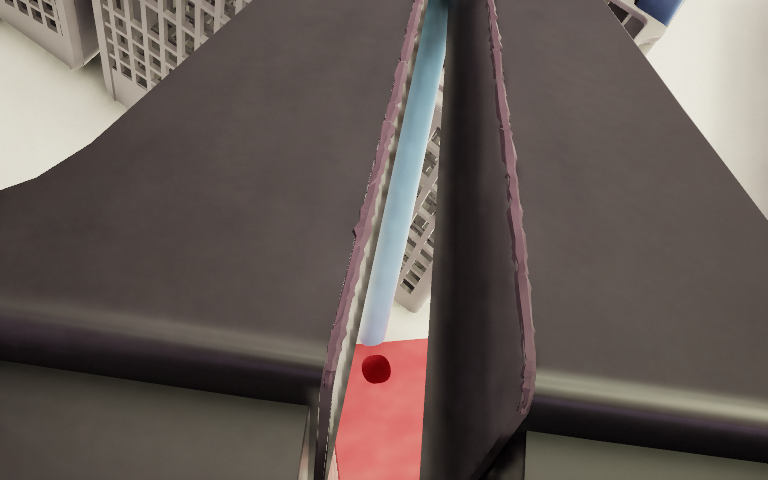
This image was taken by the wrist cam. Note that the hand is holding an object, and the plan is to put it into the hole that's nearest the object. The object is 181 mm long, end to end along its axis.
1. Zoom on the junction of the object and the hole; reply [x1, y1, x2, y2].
[320, 270, 440, 390]
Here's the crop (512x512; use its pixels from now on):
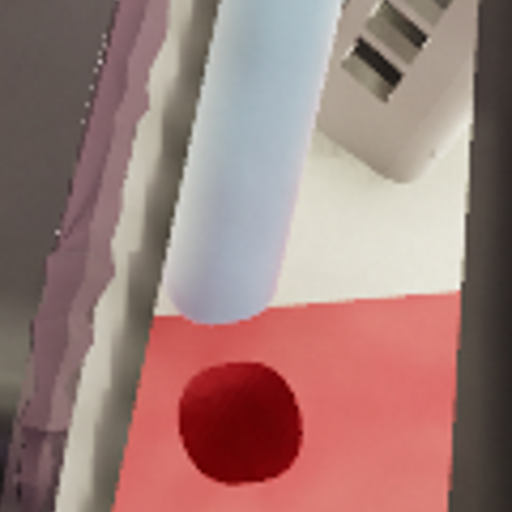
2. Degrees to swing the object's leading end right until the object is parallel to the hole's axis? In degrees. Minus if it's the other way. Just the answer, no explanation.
-7
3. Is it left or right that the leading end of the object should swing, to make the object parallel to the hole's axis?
left
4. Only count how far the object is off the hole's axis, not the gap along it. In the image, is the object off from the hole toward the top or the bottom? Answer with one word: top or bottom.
top
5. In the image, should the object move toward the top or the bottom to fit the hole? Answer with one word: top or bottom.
bottom
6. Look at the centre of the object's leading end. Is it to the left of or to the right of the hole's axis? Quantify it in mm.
3 mm left
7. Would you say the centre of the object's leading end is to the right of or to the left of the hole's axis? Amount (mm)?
3 mm left
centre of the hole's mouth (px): [240, 422]
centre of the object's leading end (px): [219, 276]
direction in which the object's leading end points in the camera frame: [-0.07, 0.42, 0.91]
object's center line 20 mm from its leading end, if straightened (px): [282, 172]
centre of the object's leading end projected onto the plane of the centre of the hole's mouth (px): [192, 320]
